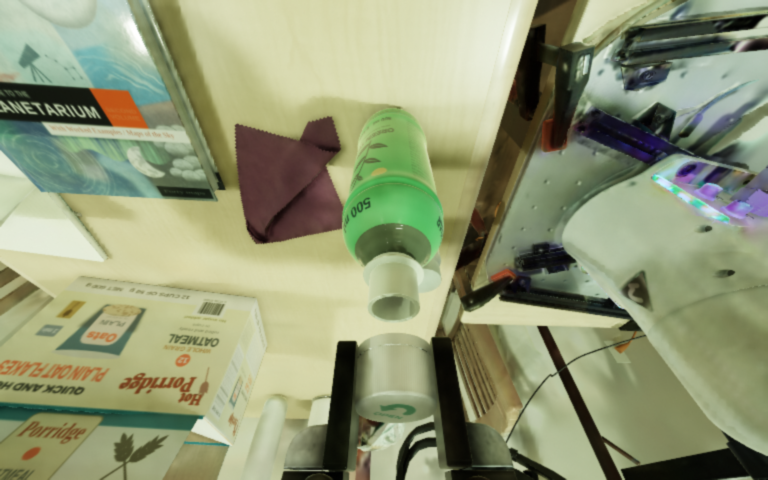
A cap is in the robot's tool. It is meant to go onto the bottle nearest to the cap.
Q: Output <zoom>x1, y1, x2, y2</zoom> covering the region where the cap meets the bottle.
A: <zoom>280, 240, 480, 440</zoom>
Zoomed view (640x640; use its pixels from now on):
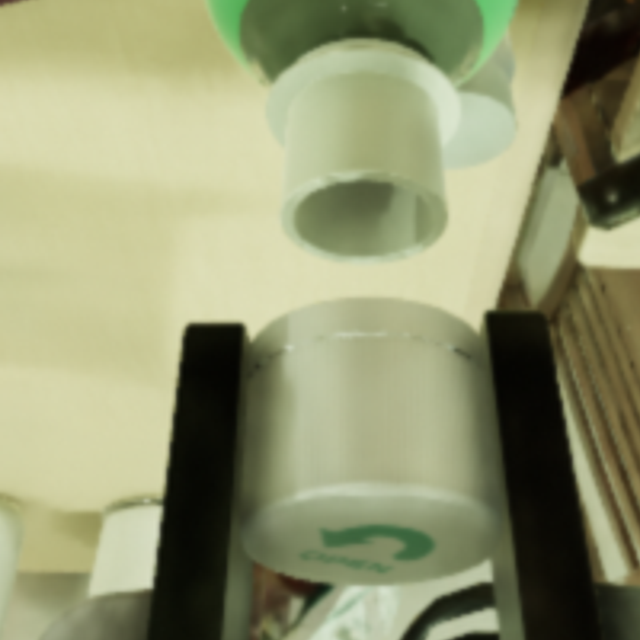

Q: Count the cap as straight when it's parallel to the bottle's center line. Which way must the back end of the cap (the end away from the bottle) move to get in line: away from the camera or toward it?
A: Away from the camera

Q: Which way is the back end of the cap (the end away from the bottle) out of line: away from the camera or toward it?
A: Toward it

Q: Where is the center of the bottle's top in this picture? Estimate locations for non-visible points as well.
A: (363, 222)

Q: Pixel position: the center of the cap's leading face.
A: (366, 360)

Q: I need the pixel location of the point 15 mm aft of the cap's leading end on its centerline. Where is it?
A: (370, 488)

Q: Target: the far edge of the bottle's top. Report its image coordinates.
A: (364, 266)

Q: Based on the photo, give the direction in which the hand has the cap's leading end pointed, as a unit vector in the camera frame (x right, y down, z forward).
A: [0.00, -0.63, 0.77]

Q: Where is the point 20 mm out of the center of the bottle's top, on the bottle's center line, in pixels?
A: (364, 355)

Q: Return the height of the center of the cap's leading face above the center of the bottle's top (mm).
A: 22 mm

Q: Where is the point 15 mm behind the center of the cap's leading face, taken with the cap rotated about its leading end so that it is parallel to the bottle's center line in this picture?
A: (368, 490)

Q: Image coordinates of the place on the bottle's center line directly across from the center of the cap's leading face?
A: (364, 368)

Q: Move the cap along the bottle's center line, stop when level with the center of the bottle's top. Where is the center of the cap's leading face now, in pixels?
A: (365, 213)
